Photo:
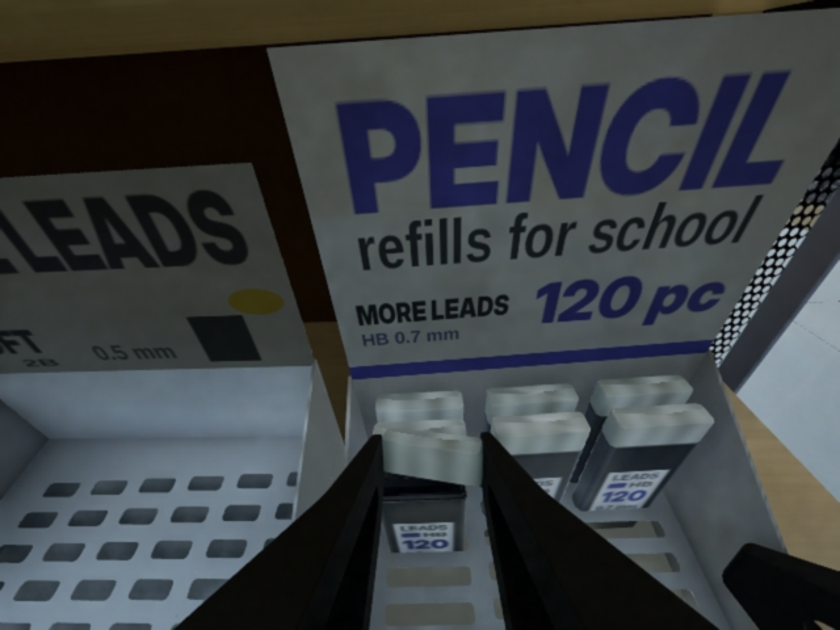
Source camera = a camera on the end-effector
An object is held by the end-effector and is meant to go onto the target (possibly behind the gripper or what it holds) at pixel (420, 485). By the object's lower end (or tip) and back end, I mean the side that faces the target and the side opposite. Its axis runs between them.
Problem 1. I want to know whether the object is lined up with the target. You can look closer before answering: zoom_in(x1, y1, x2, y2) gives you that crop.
zoom_in(300, 340, 530, 570)
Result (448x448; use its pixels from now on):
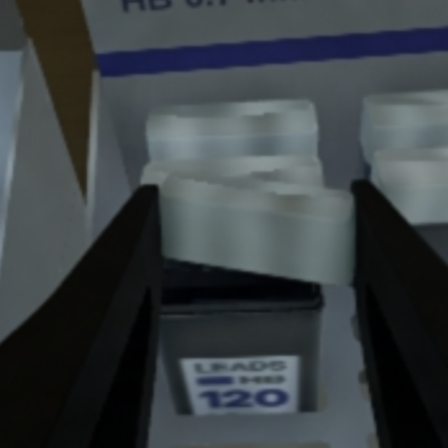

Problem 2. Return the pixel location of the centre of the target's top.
(233, 284)

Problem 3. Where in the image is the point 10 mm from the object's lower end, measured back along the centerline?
(254, 202)

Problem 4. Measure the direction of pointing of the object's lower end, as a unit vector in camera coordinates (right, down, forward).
[0.04, 0.97, 0.22]

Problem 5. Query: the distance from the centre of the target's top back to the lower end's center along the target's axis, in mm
12

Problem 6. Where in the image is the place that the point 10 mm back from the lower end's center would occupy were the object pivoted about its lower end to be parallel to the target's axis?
(254, 222)

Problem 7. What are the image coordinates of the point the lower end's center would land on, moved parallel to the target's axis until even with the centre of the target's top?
(258, 292)

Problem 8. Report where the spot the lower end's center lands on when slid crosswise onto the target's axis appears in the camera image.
(229, 248)

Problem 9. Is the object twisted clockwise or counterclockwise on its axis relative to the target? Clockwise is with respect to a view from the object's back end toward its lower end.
Clockwise

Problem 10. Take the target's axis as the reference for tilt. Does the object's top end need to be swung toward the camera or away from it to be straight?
The top end needs to be swung toward the camera.

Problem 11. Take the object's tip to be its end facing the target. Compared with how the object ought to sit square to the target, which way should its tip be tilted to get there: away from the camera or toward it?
Away from the camera

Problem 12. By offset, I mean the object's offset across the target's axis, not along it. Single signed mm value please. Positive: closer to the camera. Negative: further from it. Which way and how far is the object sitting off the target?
2

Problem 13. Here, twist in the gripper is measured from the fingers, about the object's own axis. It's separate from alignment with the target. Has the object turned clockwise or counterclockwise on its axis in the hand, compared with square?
Clockwise

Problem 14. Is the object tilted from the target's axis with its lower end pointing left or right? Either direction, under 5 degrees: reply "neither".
neither

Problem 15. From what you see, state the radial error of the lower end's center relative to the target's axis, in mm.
5
